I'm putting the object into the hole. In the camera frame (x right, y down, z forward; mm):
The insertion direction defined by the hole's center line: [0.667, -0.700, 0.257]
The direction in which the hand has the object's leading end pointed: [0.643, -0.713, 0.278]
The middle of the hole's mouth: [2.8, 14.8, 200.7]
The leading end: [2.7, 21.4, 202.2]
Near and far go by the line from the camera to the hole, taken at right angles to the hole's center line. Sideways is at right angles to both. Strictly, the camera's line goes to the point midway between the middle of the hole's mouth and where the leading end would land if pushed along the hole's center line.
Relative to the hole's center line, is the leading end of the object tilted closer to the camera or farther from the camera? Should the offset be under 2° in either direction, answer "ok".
ok

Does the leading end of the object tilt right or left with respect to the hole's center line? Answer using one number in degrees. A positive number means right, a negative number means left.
-2

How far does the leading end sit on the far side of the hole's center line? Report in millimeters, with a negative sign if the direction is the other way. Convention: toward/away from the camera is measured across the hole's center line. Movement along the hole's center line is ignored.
3.0

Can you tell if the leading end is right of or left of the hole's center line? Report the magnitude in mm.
4.2 mm right
